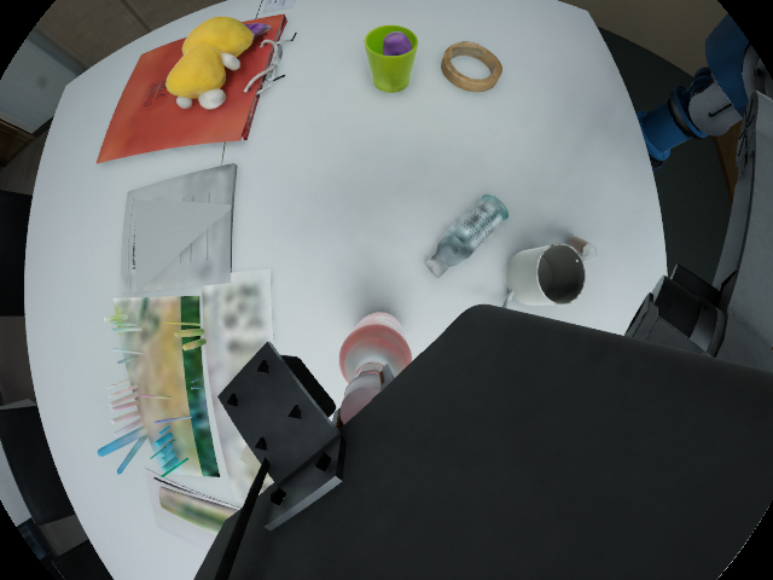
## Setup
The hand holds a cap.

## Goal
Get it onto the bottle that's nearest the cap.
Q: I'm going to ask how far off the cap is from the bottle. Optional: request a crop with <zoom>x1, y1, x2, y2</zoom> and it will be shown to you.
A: <zoom>300, 330, 430, 460</zoom>
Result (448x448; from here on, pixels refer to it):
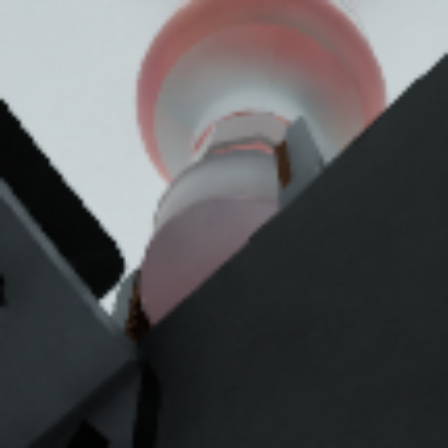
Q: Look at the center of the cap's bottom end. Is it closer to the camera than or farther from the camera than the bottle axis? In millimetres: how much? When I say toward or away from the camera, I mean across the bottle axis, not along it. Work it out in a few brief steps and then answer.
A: Leading end at (246, 239), bottle at (249, 197)
Gap along the axis ≈ 17.2 mm
Pushed straight on, it lands at (250, 207)
Its miss has a component of 9.6 px farther from the camera
Scale that way ≈ 5.16 px/mm
Offset = 9.6 / 5.16 = 1.9 mm
Answer: farther, 1.9 mm
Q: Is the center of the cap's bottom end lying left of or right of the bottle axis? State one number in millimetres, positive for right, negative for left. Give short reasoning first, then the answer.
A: Leading end at (246, 239), bottle at (249, 197)
Gap along the axis ≈ 17.2 mm
Pushed straight on, it lands at (250, 207)
Its miss has a component of 3.0 px right
Scale that way ≈ 5.53 px/mm
Offset = 3.0 / 5.53 = 0.5 mm
Answer: 0.5
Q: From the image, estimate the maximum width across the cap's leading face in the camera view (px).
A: 191 px
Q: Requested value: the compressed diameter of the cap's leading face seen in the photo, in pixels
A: 175 px
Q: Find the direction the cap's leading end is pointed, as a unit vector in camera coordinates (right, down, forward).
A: [0.00, 0.02, 1.00]
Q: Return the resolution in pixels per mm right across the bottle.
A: 5.5
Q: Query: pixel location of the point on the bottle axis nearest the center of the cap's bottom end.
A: (244, 228)
